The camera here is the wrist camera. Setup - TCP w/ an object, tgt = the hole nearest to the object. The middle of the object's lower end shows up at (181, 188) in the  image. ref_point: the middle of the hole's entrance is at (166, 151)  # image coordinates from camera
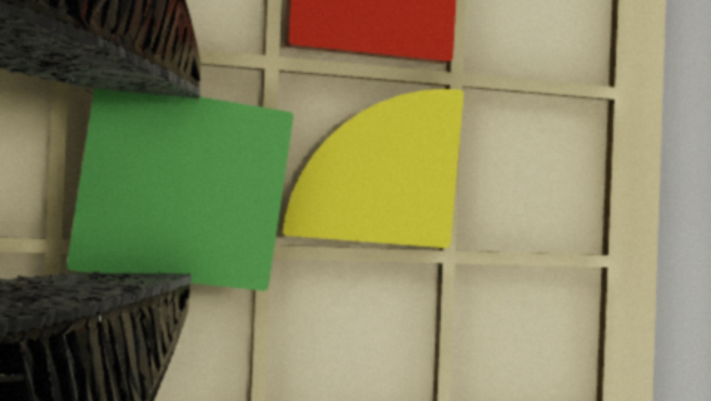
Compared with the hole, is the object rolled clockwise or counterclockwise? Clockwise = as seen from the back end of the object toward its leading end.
clockwise
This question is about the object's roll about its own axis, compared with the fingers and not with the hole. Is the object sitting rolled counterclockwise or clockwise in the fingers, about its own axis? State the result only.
clockwise
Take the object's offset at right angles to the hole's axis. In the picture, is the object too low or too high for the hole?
It's too low in the picture.
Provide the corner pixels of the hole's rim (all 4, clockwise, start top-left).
(68, 50), (266, 68), (258, 245), (60, 240)
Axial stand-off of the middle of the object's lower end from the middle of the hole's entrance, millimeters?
Hard to tell when looking along the axis: probably 0 to 23 mm. A look from the side would help.
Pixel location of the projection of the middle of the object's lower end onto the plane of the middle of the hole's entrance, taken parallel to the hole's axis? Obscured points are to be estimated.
(173, 189)
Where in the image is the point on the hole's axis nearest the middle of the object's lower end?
(173, 148)
